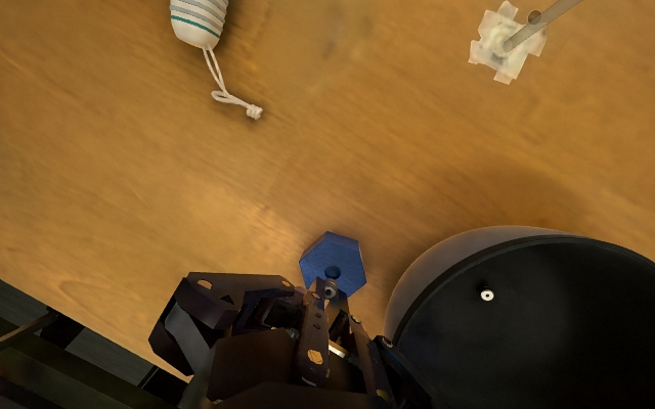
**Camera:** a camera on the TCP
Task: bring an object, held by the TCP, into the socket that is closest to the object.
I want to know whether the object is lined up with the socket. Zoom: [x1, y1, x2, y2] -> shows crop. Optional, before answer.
[270, 190, 380, 300]
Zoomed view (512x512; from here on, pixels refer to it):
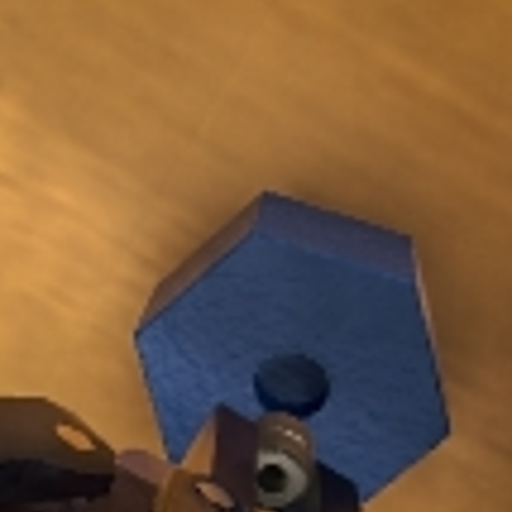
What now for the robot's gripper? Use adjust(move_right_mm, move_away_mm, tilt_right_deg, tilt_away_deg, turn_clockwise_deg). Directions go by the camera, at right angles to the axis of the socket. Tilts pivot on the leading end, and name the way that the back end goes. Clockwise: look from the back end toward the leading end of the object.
adjust(0.7, 3.3, 1, 0, 0)
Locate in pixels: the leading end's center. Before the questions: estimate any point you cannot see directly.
(278,443)
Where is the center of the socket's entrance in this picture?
(291,386)
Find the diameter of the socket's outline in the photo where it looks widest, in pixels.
75 px
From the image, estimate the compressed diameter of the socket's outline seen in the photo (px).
68 px
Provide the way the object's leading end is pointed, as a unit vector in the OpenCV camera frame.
[0.10, -0.22, 0.97]
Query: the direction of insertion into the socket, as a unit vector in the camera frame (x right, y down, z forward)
[0.09, -0.22, 0.97]
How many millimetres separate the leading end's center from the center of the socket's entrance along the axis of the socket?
25.0 mm
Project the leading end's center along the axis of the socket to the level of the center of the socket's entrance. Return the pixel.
(290,369)
